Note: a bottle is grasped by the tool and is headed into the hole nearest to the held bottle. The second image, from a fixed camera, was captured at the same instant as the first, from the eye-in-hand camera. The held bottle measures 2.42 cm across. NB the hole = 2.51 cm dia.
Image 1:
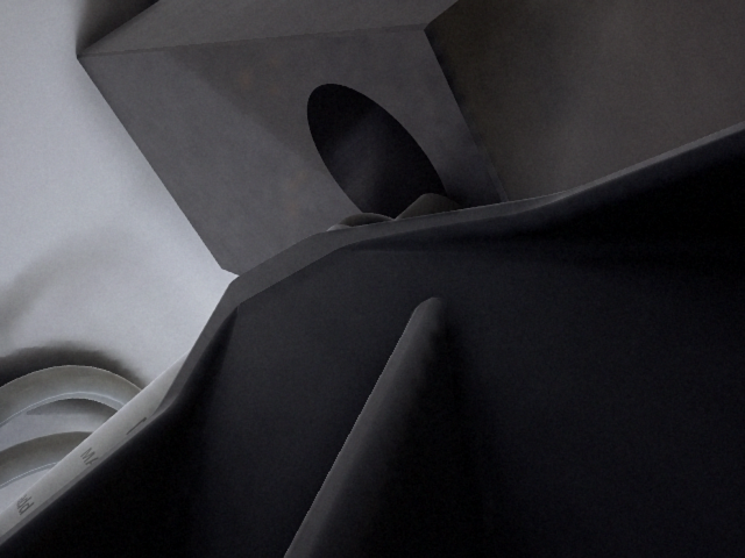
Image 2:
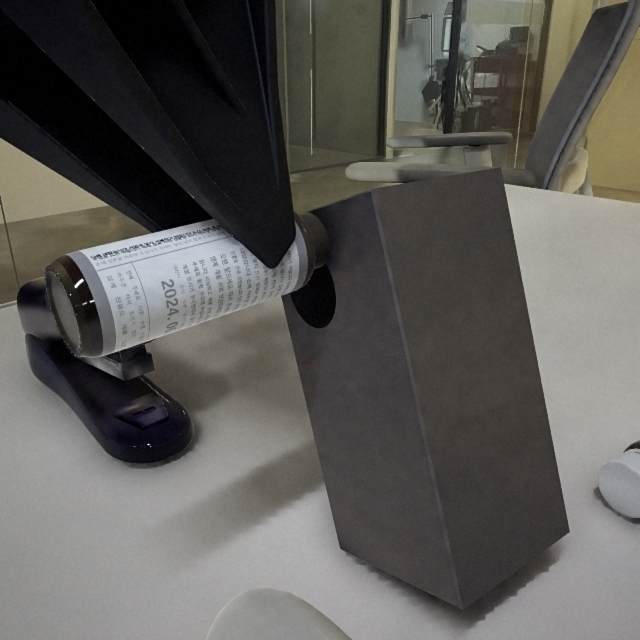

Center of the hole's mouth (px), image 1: (376, 170)
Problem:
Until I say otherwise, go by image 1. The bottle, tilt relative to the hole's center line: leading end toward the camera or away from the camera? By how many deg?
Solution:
Toward, 4 deg
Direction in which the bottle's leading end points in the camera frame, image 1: [0.71, -0.64, 0.29]
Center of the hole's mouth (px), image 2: (310, 287)
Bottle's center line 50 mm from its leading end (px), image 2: (147, 287)
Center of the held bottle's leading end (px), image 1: (465, 247)
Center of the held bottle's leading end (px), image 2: (311, 240)
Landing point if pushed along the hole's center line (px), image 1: (474, 239)
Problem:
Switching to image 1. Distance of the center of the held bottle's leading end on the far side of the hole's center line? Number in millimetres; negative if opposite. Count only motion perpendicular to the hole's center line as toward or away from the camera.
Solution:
-7.5
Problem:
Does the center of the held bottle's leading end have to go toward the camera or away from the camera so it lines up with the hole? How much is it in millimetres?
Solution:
Away, 7.5 mm
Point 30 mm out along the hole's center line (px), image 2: (220, 311)
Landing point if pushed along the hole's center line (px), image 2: (315, 239)
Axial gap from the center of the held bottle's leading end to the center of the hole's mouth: 1.6 mm
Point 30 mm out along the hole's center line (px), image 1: (193, 325)
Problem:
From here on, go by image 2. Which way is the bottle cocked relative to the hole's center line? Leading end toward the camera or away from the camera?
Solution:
Away
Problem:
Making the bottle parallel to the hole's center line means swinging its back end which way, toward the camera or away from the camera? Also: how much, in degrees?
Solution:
Away, 2 deg
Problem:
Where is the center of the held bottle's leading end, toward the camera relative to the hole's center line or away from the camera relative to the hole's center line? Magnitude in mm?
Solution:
Toward, 8.8 mm
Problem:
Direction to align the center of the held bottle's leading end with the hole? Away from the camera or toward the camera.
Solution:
Away
